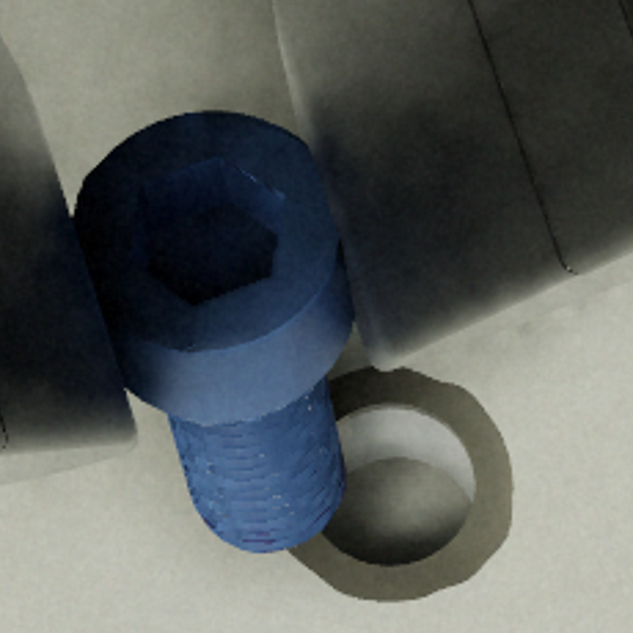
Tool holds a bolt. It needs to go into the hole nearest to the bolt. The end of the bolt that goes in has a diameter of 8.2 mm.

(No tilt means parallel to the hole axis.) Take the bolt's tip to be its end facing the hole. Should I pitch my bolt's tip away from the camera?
Yes.
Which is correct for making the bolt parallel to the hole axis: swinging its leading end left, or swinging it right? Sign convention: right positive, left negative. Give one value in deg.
-1
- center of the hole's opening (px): [390, 484]
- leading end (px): [267, 480]
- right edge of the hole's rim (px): [474, 469]
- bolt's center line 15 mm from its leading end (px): [236, 353]
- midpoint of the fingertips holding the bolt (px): [206, 343]
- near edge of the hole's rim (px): [404, 565]
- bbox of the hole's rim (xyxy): [305, 402, 475, 565]
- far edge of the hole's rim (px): [375, 403]
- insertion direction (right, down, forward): [0.03, 0.26, 0.96]
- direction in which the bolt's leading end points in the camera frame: [0.07, 0.39, 0.92]
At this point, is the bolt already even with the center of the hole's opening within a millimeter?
yes
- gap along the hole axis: 1.0 mm
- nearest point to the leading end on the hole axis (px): [389, 478]
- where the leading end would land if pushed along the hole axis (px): [269, 485]
